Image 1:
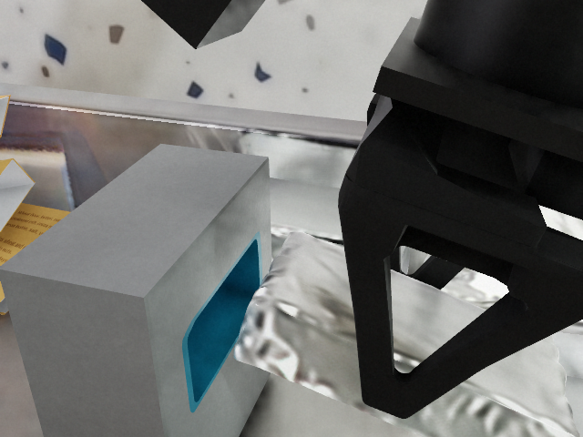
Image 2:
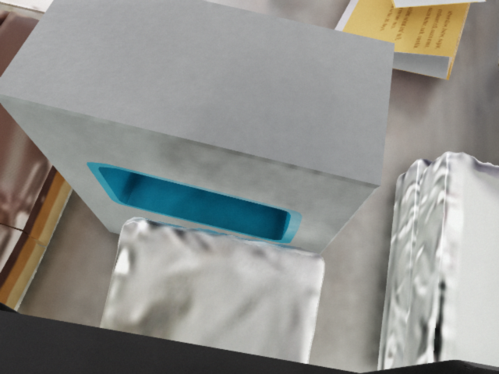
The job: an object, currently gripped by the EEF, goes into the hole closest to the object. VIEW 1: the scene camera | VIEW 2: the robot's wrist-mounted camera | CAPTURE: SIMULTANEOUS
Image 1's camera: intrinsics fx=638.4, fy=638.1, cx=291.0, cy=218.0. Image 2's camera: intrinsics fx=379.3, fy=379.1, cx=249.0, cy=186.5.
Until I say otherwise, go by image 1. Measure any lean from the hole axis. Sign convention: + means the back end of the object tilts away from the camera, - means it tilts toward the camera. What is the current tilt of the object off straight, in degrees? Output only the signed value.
+14
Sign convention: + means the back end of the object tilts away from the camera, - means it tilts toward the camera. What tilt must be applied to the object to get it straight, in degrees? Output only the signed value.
-14
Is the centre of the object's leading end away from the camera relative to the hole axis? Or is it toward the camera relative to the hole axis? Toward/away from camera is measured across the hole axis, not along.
away
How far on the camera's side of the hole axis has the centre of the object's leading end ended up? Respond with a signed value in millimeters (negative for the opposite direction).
-6
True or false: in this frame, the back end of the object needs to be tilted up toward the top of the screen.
True
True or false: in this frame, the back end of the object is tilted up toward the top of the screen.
False
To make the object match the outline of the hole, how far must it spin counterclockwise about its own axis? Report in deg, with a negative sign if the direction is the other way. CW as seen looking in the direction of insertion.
+8
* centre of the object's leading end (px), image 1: (261, 285)
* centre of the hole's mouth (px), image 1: (228, 314)
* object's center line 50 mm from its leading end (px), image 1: (395, 343)
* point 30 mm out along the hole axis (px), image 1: (314, 331)
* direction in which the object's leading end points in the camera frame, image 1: [-0.92, -0.39, 0.07]
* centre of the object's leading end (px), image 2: (227, 232)
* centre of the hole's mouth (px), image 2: (196, 207)
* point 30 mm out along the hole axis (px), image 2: (165, 302)
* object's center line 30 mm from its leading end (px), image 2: (206, 336)
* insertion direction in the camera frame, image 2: [0.23, -0.87, 0.43]
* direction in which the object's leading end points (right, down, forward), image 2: [0.20, -0.97, 0.13]
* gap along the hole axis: 7 mm
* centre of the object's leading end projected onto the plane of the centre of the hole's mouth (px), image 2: (234, 210)
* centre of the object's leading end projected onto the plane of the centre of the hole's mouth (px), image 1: (241, 281)
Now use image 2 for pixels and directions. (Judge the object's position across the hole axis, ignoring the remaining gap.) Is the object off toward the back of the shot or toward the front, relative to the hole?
Toward the front
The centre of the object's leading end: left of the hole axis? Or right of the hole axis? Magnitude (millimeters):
right, 11 mm
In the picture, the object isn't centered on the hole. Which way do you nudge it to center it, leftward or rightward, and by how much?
Leftward, 11 mm
